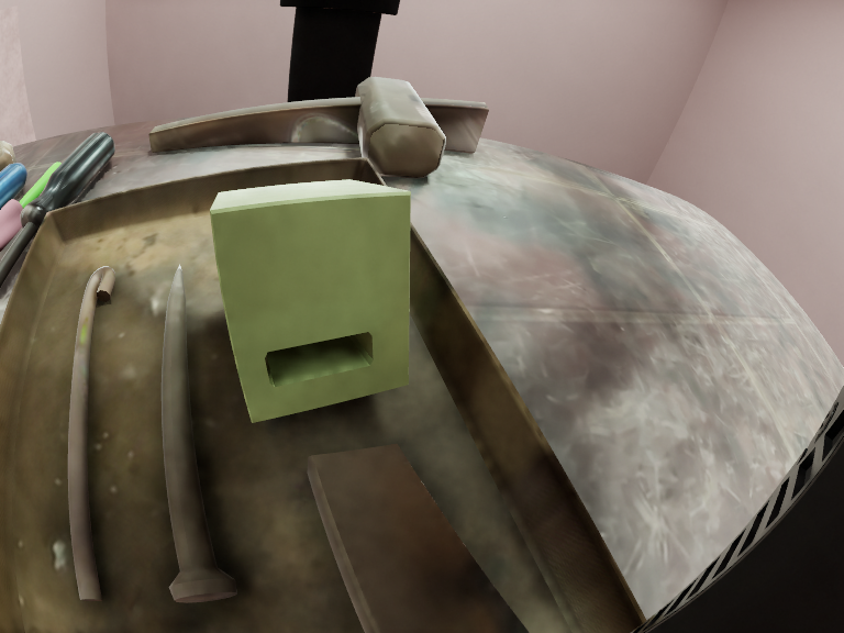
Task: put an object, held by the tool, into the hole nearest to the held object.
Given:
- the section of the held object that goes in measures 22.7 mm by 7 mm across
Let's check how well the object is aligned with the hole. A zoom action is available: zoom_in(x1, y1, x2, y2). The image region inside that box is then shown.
zoom_in(200, 223, 610, 633)
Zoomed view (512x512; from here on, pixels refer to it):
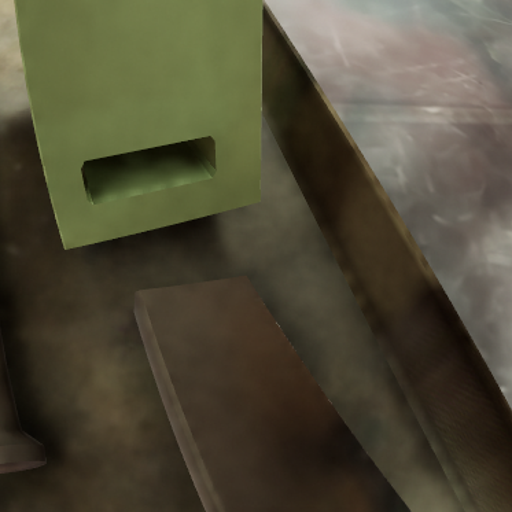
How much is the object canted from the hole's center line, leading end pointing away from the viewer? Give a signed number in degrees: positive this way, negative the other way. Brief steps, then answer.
Leading end at (191, 292)
30 mm back along its center line: (256, 426)
If it were straight, that would be at (263, 422)
The difference has a component of 0.5 px away from the viewer
At about 2.84 px/mm, that's 0.5 / 2.84 = 0.2 mm
Its back end leans asin(0.2 / 30) = 0° that way
Answer: 0
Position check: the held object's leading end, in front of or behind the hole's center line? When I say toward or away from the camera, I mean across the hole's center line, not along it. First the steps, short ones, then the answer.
Leading end at (191, 292), hole at (151, 170)
Gap along the axis ≈ 11.2 mm
Pushed straight in, it lands at (172, 256)
Its miss has a component of 86.2 px away from the viewer
Scale that way ≈ 4.19 px/mm
Offset = 86.2 / 4.19 = 20.6 mm
Answer: behind
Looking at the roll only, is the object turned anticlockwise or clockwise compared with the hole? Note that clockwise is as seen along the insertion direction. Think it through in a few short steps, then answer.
Across its leading end, its midline runs from (133, 297) to (244, 286)
Matched to the hole, that would run from (133, 306) to (245, 277)
So it's rolled about 12° clockwise
Answer: clockwise
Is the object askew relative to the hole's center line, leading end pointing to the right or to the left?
right
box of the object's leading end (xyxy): [132, 272, 248, 311]
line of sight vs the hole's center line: 32°
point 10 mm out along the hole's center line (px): (166, 199)
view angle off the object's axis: 48°
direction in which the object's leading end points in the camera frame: [-0.43, -0.40, 0.81]
